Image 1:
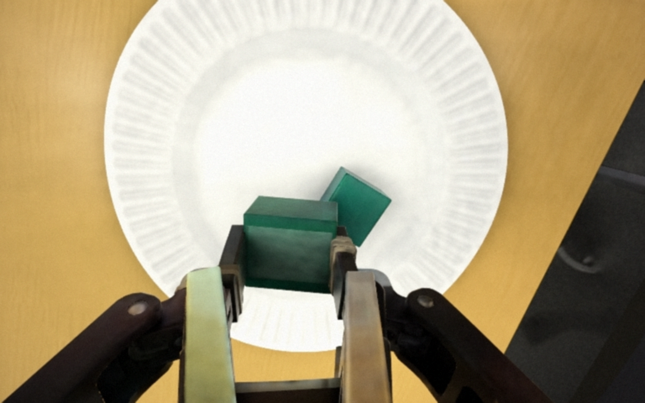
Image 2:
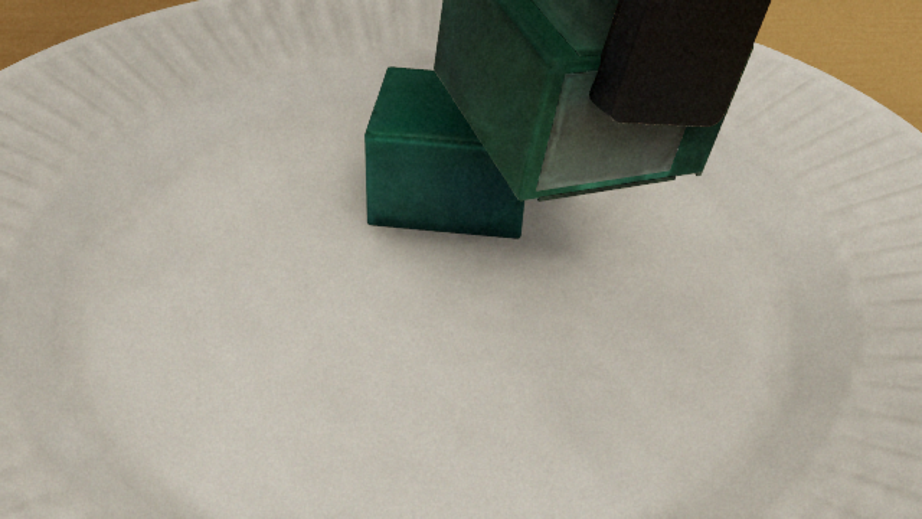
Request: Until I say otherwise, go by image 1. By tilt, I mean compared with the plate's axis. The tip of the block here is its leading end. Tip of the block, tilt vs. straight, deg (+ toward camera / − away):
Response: 3°
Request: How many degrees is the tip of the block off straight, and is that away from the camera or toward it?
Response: 3°, toward the camera
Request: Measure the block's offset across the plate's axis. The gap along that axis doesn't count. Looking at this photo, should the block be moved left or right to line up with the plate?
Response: It should be moved right.
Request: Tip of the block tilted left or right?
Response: Right
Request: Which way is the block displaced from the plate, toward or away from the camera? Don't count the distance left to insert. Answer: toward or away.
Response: away
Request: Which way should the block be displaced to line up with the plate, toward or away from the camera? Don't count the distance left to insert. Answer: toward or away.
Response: toward
